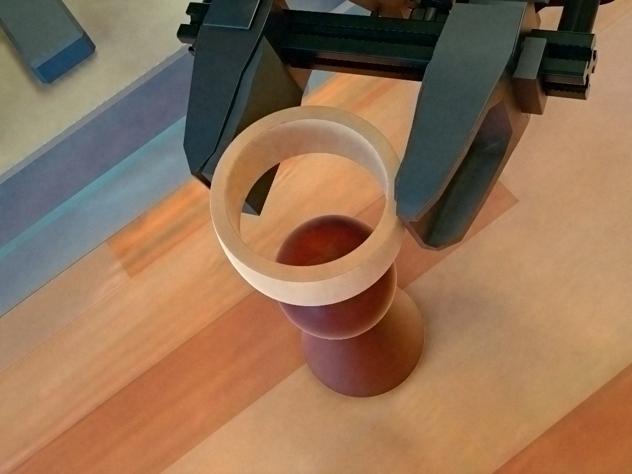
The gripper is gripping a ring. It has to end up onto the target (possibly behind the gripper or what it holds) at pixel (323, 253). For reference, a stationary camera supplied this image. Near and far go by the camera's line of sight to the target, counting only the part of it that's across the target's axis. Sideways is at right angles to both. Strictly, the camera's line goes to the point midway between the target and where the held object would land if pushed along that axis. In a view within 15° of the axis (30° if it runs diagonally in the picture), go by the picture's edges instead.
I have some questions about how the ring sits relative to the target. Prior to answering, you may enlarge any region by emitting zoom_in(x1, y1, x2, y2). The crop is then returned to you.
zoom_in(160, 60, 460, 360)
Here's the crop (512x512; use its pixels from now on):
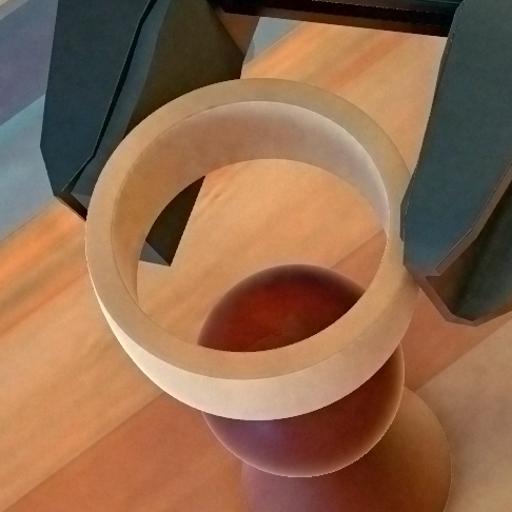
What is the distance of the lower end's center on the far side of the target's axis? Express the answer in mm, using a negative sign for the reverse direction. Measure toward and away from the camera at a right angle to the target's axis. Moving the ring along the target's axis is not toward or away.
4
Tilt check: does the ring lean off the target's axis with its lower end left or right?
left
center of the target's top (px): [279, 330]
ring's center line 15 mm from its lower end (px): [250, 222]
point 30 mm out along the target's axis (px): [237, 239]
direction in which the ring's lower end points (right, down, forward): [0.11, 0.39, 0.92]
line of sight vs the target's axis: 23°
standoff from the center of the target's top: 10 mm
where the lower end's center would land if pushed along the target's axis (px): [276, 302]
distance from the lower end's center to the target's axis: 4 mm
